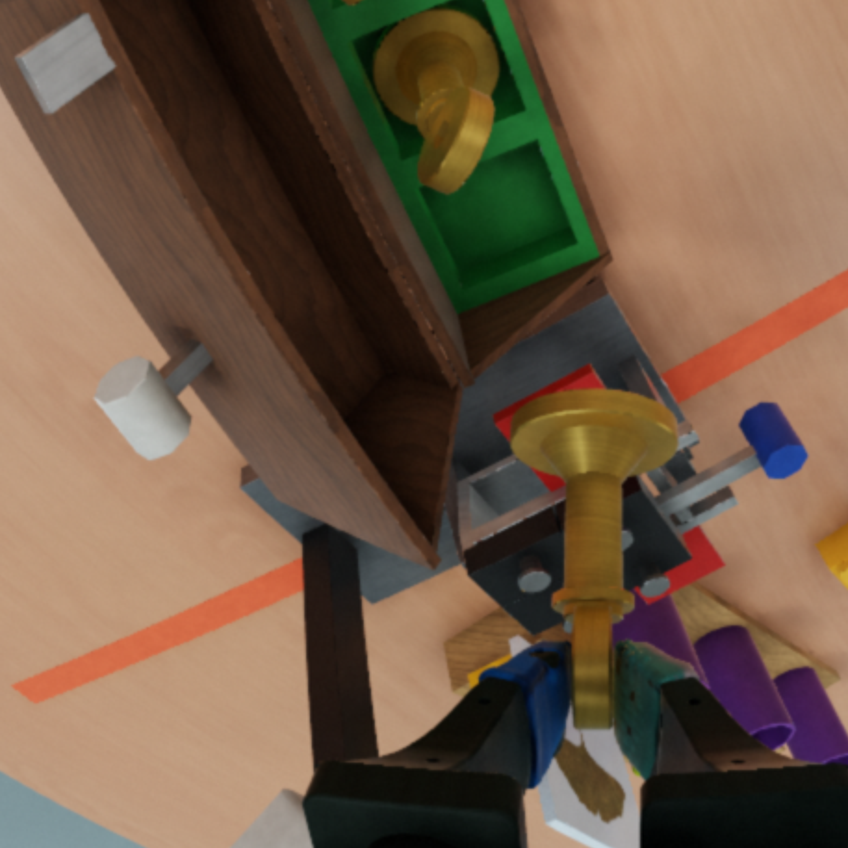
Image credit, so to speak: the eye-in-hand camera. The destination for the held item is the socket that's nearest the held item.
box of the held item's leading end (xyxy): [511, 387, 677, 459]
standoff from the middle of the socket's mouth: 105.6 mm
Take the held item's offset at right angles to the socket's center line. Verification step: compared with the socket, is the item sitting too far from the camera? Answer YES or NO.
YES
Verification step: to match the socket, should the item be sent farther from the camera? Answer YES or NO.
NO
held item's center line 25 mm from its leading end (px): (593, 523)
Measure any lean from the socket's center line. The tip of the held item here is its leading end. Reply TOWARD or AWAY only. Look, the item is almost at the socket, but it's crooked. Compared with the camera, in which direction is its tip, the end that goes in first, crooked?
TOWARD
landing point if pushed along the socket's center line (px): (516, 216)
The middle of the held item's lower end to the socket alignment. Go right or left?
left
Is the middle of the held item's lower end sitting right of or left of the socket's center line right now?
right
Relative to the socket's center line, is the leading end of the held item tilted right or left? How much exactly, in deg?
18° right
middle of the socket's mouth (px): (498, 217)
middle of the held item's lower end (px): (594, 426)
